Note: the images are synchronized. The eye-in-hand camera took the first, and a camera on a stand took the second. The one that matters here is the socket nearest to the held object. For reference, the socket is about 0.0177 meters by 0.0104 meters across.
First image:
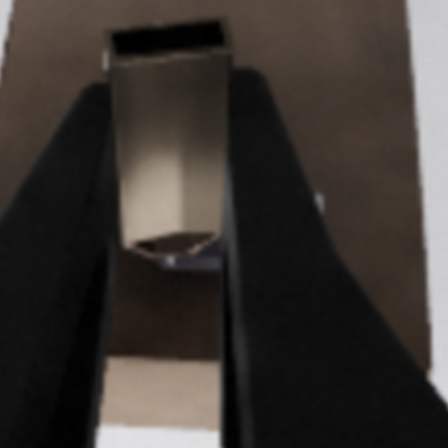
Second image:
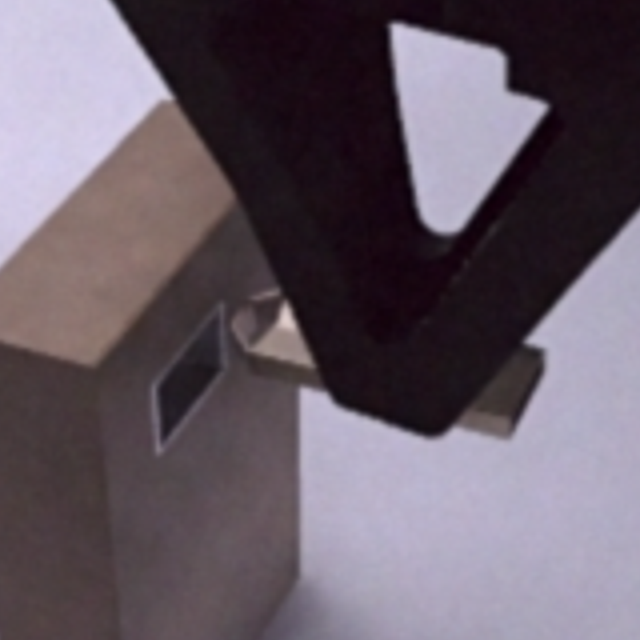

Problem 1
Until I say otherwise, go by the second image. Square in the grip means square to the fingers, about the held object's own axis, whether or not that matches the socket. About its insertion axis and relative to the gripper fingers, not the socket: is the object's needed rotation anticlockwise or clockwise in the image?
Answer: clockwise

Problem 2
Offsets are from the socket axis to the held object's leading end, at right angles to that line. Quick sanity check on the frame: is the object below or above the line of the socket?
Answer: Above

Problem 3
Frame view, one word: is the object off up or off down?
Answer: up

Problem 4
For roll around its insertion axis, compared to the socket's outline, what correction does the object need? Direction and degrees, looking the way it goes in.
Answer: Clockwise 11°

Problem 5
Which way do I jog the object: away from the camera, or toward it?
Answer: toward
